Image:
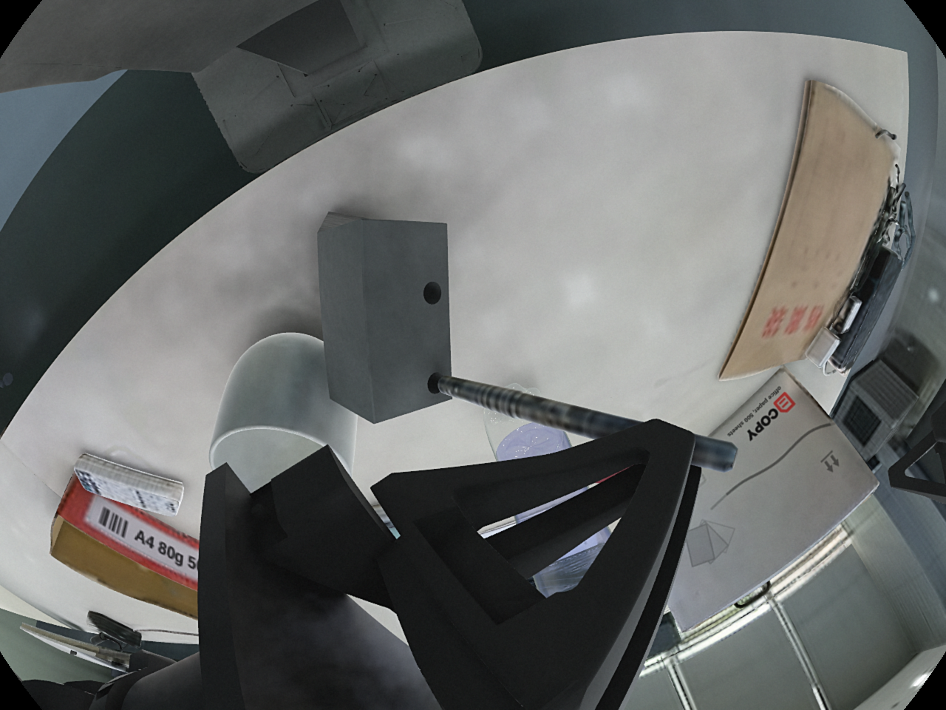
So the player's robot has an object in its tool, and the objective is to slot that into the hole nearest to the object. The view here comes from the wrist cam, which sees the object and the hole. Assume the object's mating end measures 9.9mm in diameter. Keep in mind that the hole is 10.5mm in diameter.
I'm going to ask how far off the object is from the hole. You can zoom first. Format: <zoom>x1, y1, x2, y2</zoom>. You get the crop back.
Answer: <zoom>400, 330, 500, 430</zoom>
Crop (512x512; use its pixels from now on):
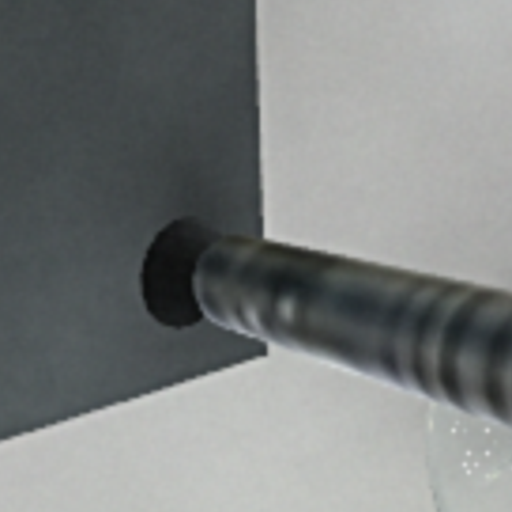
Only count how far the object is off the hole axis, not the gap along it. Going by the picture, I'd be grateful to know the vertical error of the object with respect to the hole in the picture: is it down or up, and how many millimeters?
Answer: Up, 0.6 mm
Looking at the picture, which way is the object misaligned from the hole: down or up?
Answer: Up
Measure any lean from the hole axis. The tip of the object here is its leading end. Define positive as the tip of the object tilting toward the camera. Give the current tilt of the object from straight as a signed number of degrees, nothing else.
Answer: -5
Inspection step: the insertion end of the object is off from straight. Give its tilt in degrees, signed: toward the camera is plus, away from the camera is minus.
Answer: -5°
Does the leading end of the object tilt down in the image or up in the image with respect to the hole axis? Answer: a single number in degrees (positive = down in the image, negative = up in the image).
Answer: +1
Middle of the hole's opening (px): (185, 272)
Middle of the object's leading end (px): (223, 277)
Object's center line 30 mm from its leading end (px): (445, 339)
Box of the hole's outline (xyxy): [140, 215, 228, 328]
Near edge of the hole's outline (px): (143, 259)
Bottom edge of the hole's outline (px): (168, 327)
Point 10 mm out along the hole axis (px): (255, 294)
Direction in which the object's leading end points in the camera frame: [-0.65, -0.11, 0.75]
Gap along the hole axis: 5.2 mm
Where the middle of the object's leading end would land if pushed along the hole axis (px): (187, 266)
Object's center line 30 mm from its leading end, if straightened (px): (464, 349)
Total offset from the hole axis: 0.6 mm
